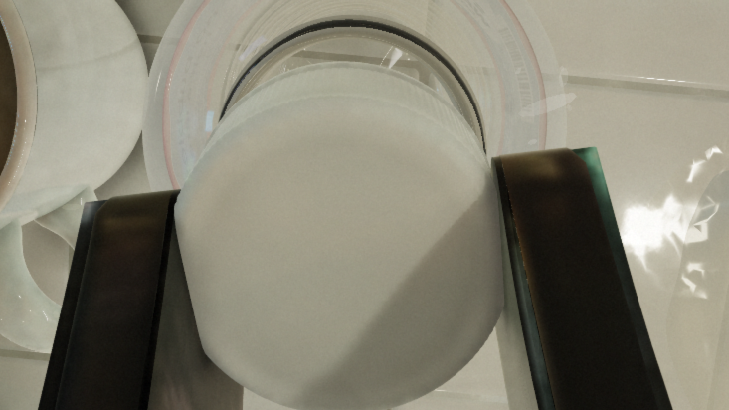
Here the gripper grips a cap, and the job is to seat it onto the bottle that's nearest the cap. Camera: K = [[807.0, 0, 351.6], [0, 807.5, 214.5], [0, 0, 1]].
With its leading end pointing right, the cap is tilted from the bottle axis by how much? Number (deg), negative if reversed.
0
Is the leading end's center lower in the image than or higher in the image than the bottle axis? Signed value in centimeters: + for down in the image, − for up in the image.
0.38
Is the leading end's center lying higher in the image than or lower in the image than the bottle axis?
lower
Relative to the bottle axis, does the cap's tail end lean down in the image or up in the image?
down
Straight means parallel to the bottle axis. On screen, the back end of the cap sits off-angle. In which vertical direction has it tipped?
Down
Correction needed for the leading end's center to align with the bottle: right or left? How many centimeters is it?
right, 0.05 cm
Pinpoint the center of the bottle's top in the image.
x=349, y=164
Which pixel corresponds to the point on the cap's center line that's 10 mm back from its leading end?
x=340, y=256
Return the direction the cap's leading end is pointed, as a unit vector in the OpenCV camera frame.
[0.02, -0.34, 0.94]
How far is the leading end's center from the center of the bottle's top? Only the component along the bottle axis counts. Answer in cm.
Hard to tell from nearly end-on: about 0.00 to 0.70 cm. A side view would settle it.
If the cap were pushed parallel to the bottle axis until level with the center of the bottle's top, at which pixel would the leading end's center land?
x=344, y=206
